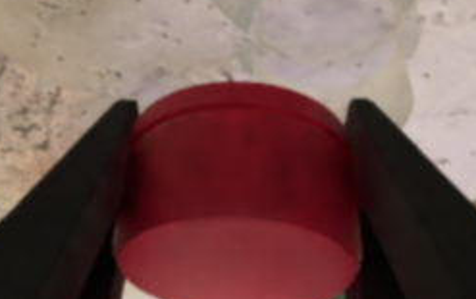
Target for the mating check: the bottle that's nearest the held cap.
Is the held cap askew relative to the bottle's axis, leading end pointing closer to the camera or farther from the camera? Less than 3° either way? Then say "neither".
Closer
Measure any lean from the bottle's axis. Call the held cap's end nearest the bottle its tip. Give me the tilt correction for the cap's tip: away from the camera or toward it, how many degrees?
Away from the camera, 4°
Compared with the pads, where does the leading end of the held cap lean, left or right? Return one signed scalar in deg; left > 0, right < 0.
0
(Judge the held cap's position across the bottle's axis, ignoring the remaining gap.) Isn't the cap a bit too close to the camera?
Yes
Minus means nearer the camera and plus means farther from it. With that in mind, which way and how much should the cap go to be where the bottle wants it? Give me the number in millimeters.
+1.6 mm
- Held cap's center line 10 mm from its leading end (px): (237,214)
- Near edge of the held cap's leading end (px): (230,80)
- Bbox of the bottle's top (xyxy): [251, 50, 413, 155]
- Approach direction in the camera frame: [0.06, -0.64, 0.76]
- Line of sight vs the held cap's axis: 58°
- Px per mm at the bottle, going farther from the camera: 4.2
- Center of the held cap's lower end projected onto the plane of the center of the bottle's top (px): (241,101)
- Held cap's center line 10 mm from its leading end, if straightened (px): (236,211)
